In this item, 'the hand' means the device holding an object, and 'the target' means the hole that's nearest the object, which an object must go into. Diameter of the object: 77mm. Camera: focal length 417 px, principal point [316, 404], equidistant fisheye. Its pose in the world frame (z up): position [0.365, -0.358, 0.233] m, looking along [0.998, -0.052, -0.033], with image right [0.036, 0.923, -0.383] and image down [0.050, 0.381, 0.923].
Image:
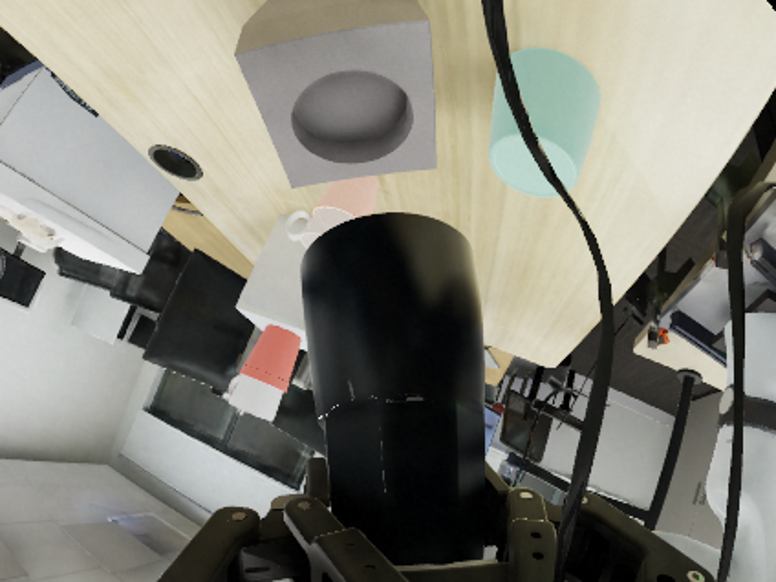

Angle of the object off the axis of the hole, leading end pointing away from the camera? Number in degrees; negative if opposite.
0
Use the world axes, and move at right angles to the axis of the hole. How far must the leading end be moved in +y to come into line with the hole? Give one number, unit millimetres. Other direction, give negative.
-4.2
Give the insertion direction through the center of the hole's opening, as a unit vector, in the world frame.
[0.23, -0.40, -0.89]
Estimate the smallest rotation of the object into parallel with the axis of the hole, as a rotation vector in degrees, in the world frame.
[-1, 0, 0]
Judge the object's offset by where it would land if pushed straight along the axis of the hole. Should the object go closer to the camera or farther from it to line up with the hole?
Farther
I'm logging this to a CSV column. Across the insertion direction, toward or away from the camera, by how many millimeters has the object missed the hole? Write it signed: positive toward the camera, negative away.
11.1
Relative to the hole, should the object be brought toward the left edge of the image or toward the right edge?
It should be brought toward the left edge.
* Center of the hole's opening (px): [352, 120]
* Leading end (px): [388, 269]
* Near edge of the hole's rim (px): [343, 70]
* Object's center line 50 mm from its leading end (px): [398, 375]
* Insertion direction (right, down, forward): [-0.02, -0.96, 0.28]
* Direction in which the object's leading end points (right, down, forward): [-0.01, -0.96, 0.28]
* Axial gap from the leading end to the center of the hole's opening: 131.2 mm
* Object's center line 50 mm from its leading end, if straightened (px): [399, 376]
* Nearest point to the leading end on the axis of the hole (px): [372, 284]
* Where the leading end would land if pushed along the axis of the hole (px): [362, 105]
